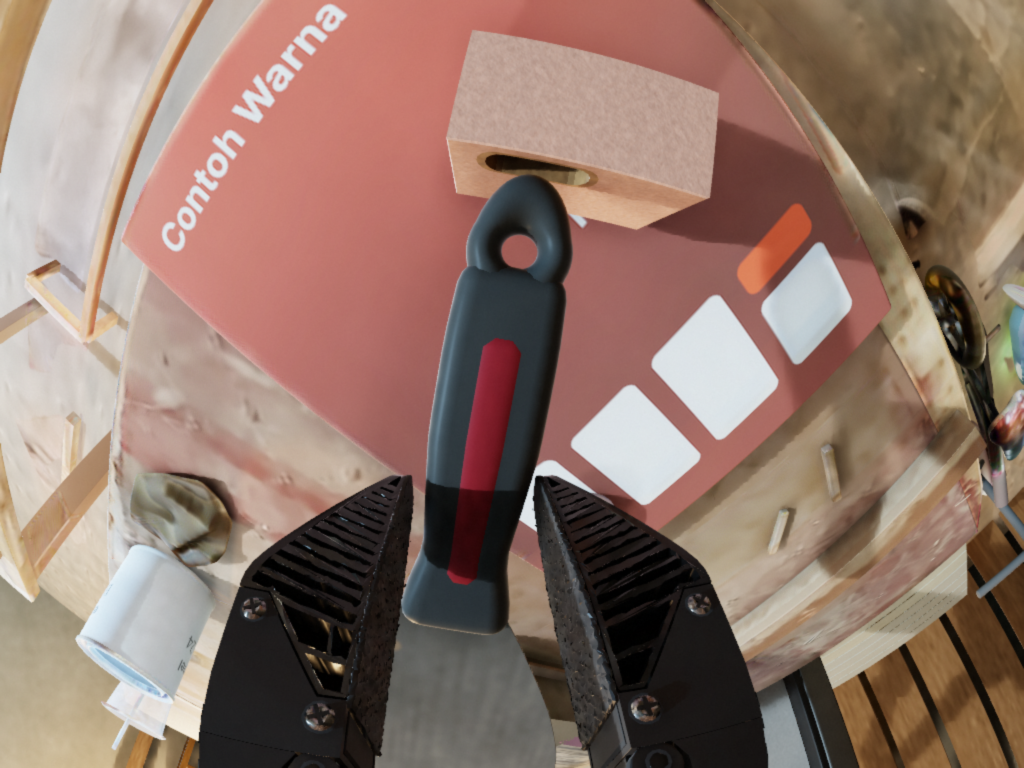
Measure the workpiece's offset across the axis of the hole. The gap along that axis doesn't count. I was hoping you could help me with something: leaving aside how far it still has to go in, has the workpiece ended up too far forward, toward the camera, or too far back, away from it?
forward
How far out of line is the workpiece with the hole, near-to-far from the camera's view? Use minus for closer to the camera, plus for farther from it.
-1.8 mm
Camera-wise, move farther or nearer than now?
Farther
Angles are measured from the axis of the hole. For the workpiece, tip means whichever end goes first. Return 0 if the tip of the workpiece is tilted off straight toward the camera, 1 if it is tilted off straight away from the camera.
1
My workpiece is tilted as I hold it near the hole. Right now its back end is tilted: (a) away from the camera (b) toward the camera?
b
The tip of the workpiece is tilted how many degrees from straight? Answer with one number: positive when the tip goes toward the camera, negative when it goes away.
-2°
